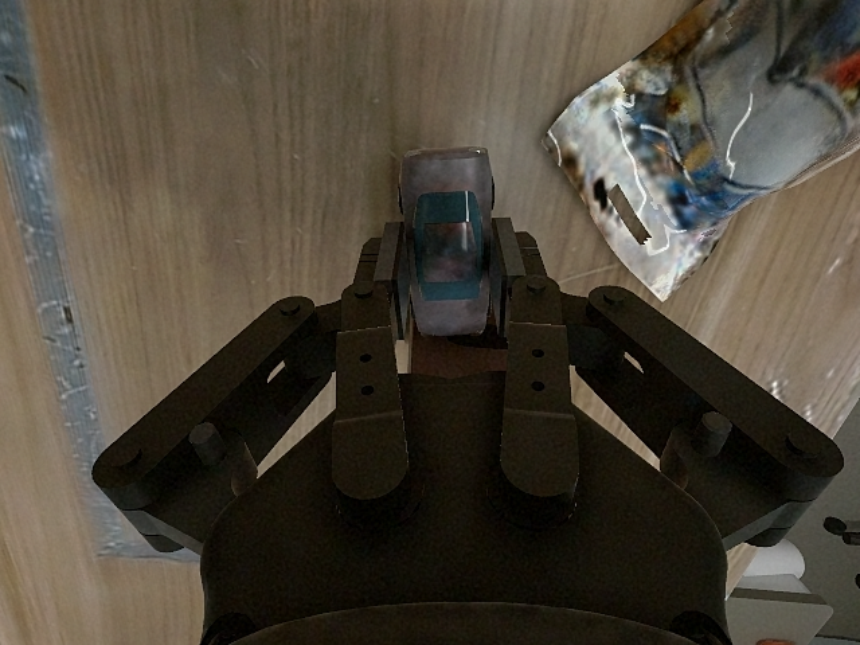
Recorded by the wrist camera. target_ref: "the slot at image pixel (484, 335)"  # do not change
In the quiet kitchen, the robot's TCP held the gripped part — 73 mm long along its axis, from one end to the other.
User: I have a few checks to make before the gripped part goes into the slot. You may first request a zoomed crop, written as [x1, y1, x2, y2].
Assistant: [270, 110, 560, 400]
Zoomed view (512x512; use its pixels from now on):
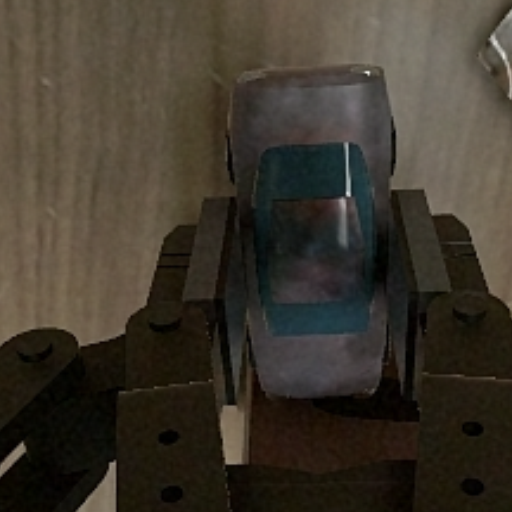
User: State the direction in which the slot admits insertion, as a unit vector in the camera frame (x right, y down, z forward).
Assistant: [-0.10, 0.74, 0.66]
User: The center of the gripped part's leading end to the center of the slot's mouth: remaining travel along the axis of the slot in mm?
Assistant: 1.7 mm
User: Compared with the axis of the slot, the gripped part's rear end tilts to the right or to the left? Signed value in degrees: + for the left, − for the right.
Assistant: 9
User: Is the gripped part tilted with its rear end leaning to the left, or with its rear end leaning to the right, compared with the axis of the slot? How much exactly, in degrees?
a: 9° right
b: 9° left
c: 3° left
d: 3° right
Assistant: b
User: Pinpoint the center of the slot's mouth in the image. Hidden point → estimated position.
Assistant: (378, 397)
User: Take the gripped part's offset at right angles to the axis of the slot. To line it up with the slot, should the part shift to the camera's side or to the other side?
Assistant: the other side
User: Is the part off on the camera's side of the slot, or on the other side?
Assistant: the camera's side
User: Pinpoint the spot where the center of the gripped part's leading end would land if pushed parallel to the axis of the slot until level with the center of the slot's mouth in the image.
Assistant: (319, 400)
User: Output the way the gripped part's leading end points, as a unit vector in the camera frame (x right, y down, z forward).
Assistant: [0.06, 0.76, 0.64]
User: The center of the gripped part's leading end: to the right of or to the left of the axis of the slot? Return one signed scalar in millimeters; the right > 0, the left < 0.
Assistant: -12.7
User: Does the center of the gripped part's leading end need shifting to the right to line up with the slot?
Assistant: yes
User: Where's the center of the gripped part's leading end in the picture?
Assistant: (320, 394)
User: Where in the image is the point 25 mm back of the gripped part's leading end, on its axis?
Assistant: (317, 301)
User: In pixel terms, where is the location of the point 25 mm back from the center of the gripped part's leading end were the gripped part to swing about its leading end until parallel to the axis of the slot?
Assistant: (336, 304)
